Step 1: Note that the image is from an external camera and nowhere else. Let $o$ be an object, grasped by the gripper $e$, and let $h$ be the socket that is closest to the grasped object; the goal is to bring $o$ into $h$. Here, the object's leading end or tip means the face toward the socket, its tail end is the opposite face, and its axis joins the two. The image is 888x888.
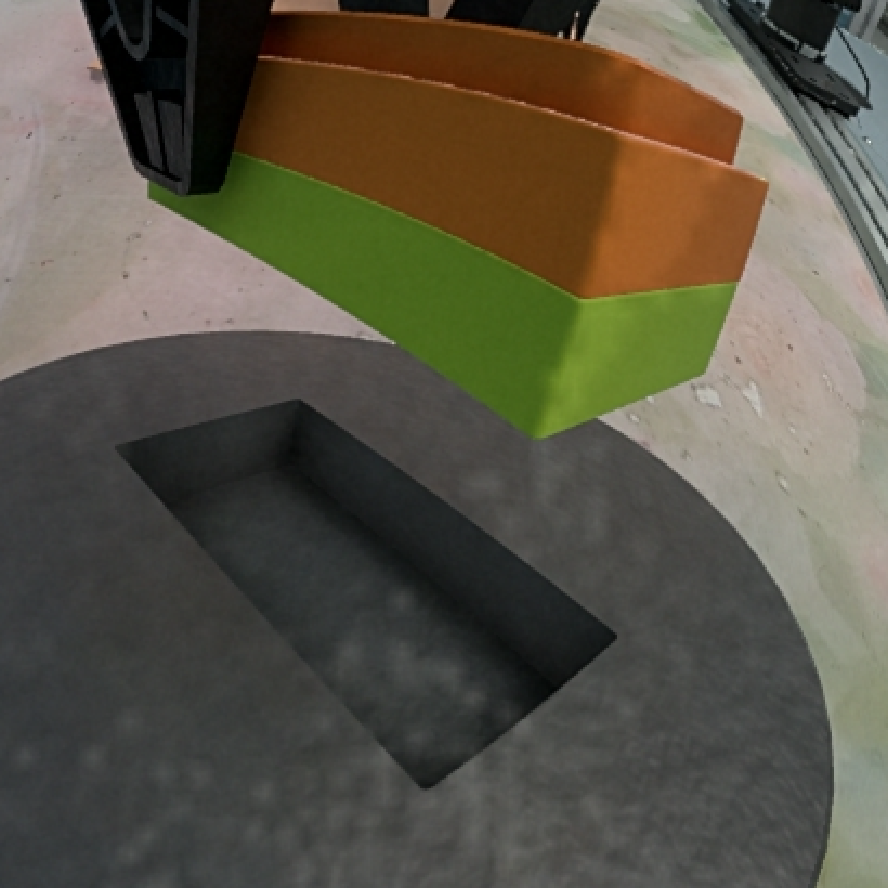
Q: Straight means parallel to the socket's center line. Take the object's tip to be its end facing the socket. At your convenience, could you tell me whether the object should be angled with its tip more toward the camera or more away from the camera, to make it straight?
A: Toward

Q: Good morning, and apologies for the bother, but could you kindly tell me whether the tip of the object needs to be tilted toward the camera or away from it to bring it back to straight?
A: Toward

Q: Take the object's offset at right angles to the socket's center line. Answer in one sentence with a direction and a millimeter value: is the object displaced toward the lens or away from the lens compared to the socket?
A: It is displaced 1.8 mm away from the lens.
